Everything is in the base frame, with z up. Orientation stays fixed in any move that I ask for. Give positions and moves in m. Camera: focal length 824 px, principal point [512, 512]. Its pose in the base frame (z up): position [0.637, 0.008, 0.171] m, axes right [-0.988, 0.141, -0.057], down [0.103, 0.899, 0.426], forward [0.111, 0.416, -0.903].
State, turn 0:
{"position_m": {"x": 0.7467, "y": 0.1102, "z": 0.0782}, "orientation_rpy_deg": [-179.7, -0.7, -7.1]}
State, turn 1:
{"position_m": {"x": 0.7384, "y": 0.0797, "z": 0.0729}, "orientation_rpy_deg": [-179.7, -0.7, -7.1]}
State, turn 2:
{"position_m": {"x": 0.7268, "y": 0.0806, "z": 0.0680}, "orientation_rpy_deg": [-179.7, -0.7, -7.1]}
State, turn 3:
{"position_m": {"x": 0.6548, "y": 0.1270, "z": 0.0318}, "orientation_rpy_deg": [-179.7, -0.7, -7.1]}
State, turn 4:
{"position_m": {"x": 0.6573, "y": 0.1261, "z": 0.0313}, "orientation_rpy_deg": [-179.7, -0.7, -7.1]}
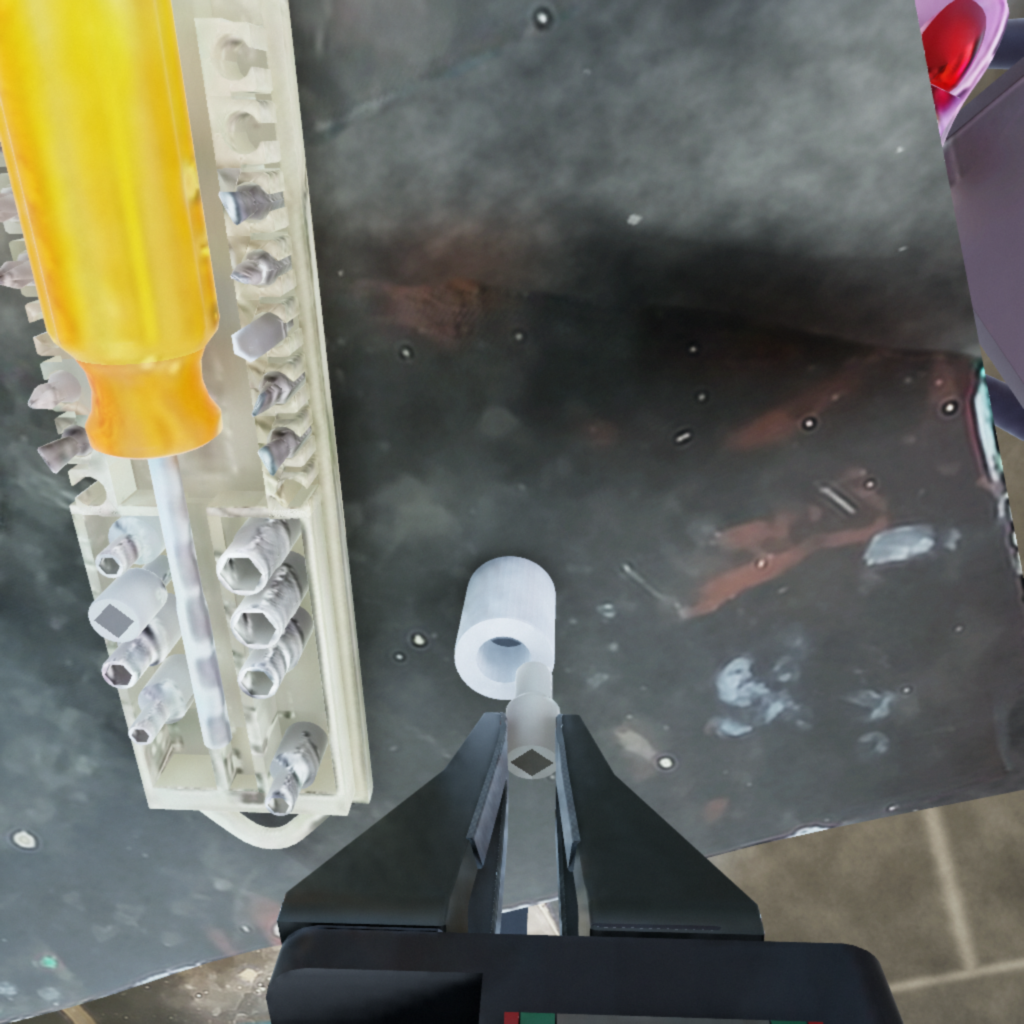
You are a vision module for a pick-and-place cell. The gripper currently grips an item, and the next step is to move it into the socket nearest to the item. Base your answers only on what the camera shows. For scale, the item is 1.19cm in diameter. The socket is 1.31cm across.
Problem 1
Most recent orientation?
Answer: [-179.7, -0.7, -7.1]
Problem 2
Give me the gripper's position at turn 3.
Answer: {"x": 0.6548, "y": 0.1270, "z": 0.0318}
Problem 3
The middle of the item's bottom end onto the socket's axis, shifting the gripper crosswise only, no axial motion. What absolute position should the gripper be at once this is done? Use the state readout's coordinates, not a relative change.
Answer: {"x": 0.6643, "y": 0.1241, "z": 0.0313}
